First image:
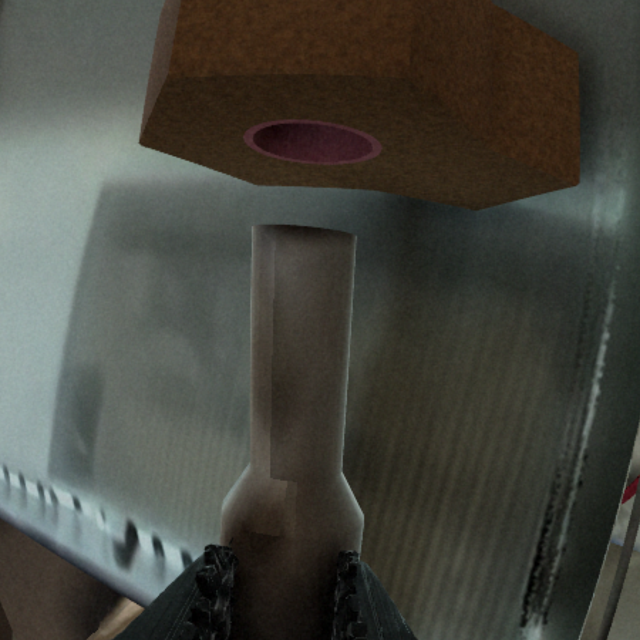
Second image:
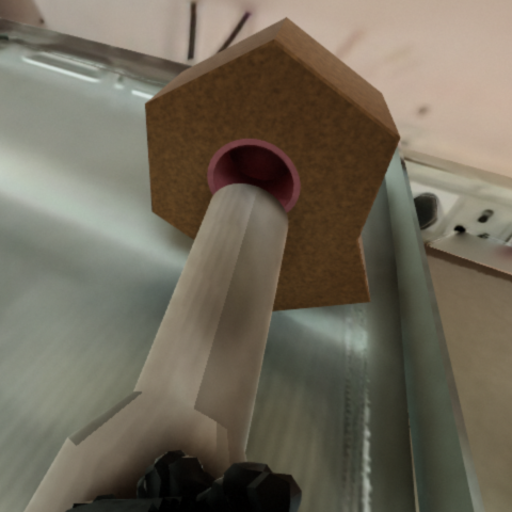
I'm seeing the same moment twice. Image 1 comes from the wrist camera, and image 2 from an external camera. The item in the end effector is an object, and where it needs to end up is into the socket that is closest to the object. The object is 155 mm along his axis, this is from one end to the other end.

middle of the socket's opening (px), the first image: (312, 143)
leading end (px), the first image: (304, 228)
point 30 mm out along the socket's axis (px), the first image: (297, 318)
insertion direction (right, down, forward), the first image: [0.08, -0.99, -0.13]
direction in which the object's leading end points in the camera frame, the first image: [0.09, -0.97, -0.22]
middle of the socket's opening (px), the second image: (253, 182)
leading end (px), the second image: (248, 216)
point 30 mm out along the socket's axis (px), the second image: (226, 271)
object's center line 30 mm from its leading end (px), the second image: (199, 350)
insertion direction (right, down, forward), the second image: [0.29, -0.58, 0.77]
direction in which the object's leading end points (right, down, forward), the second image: [0.34, -0.62, 0.71]
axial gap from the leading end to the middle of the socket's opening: 15 mm
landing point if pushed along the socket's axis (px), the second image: (259, 178)
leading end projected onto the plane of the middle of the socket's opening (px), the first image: (312, 139)
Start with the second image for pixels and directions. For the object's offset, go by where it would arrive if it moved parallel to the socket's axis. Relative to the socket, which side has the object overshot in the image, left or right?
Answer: Right
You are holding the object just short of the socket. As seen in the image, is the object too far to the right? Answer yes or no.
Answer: Yes
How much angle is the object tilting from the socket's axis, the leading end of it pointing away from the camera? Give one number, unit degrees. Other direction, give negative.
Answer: -4
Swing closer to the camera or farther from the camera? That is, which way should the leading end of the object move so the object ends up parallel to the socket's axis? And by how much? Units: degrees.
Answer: farther, 4°
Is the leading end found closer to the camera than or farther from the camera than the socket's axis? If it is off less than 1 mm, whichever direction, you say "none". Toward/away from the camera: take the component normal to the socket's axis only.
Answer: closer
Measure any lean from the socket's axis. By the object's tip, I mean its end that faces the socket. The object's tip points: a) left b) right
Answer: b
